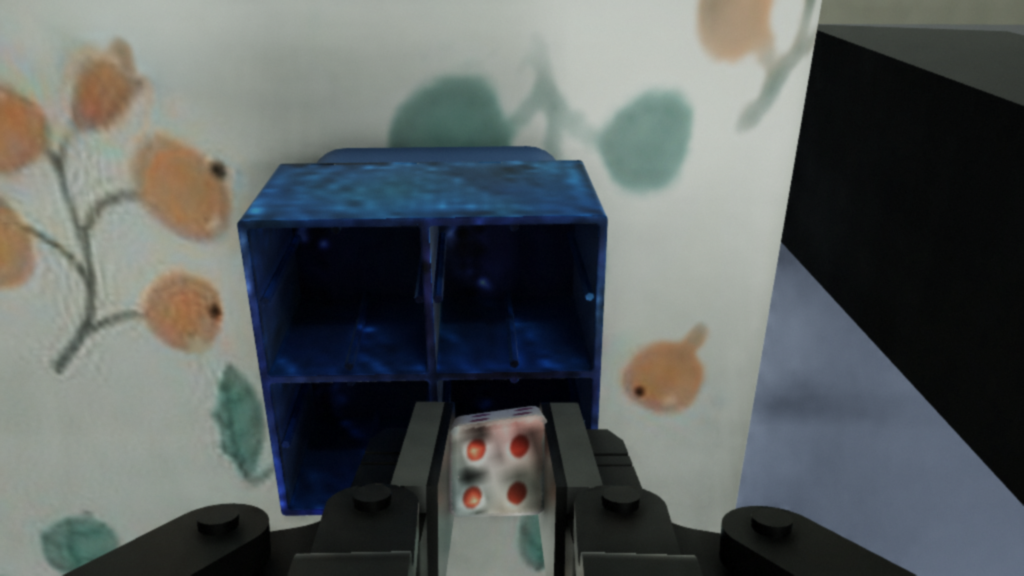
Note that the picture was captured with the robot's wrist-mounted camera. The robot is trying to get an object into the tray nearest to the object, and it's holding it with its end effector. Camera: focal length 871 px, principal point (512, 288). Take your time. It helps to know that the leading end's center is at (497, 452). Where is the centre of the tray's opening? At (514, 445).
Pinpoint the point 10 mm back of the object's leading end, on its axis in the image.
(497, 460)
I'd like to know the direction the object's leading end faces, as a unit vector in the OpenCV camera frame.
[-0.02, 0.04, 1.00]
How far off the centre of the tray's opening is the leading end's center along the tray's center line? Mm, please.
6.5 mm
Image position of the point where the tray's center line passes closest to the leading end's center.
(516, 465)
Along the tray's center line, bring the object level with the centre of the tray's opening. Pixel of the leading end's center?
(496, 432)
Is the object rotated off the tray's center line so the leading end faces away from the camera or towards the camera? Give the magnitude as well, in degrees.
26° away
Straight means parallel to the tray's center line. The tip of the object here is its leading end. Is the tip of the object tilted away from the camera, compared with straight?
Yes
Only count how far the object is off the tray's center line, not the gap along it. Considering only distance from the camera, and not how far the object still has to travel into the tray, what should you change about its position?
Move it farther from the camera
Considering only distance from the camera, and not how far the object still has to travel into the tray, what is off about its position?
It is too close to the camera
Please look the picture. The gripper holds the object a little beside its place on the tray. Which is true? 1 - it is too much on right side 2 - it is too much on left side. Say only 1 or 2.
2
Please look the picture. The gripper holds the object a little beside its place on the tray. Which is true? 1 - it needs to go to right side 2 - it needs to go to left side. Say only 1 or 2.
1
